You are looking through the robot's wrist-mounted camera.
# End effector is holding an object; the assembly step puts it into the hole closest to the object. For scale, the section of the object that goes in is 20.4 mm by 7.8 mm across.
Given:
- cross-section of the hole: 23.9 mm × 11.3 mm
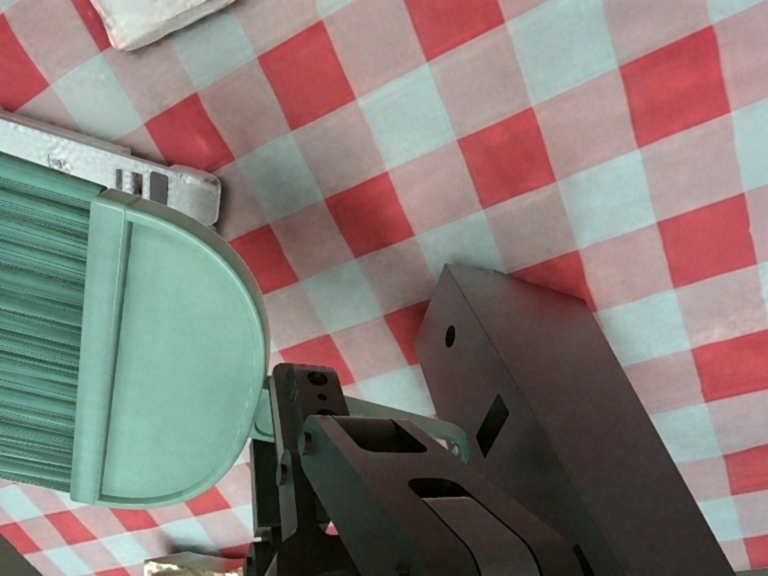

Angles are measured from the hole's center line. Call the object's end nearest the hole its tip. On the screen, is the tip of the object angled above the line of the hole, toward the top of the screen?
No
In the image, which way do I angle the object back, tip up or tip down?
Tip up
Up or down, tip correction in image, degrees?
Up 7°
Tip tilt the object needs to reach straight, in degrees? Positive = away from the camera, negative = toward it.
+2°
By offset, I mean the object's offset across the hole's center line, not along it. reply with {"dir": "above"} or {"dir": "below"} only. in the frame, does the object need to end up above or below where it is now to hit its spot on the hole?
{"dir": "above"}
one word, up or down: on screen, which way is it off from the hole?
down
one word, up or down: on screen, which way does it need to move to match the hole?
up
